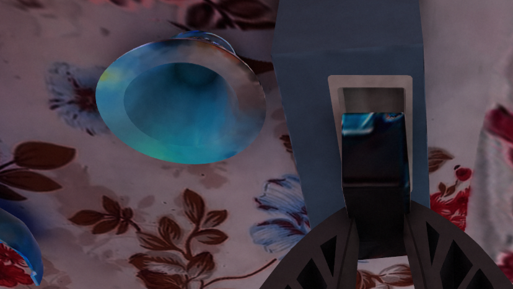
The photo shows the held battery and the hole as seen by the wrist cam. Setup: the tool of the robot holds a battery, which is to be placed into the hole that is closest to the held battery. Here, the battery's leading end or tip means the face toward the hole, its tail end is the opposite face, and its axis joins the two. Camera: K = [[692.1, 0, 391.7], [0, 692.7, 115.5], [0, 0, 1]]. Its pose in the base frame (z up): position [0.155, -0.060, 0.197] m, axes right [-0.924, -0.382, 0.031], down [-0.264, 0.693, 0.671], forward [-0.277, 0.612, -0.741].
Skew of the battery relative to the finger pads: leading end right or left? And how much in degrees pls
0°

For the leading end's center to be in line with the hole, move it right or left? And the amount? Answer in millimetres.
left, 0.3 mm

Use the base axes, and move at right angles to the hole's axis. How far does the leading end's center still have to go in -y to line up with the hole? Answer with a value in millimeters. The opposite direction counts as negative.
-1.7

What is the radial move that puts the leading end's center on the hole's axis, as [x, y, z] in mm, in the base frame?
[-0.4, 1.7, 0.0]

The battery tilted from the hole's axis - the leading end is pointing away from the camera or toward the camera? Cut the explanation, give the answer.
toward

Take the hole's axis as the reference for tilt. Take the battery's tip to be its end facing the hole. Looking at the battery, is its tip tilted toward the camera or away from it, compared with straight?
toward

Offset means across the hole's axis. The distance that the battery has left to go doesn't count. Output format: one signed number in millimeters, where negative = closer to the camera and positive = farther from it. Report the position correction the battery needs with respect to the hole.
1.7

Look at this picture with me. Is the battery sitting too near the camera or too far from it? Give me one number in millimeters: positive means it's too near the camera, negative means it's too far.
+1.7 mm

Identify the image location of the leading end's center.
(378, 152)

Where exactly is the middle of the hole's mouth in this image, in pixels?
(376, 139)

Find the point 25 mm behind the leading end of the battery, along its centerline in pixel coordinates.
(381, 222)

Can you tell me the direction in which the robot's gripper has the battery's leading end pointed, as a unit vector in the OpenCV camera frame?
[-0.05, -0.78, 0.62]

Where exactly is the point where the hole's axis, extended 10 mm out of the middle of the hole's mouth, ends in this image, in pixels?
(377, 161)

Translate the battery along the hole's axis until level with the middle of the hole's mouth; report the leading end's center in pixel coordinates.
(377, 135)
